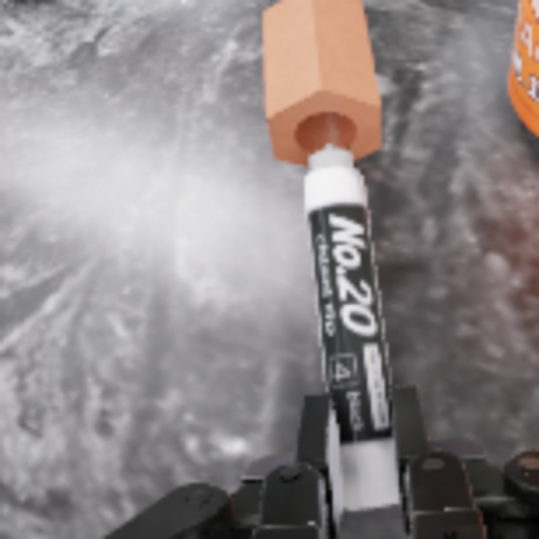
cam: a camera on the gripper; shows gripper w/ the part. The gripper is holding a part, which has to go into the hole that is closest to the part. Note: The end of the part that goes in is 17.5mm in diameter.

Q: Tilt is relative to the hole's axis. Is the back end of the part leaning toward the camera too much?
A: No
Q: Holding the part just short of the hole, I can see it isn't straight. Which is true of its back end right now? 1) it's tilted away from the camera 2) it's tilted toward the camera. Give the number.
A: 1
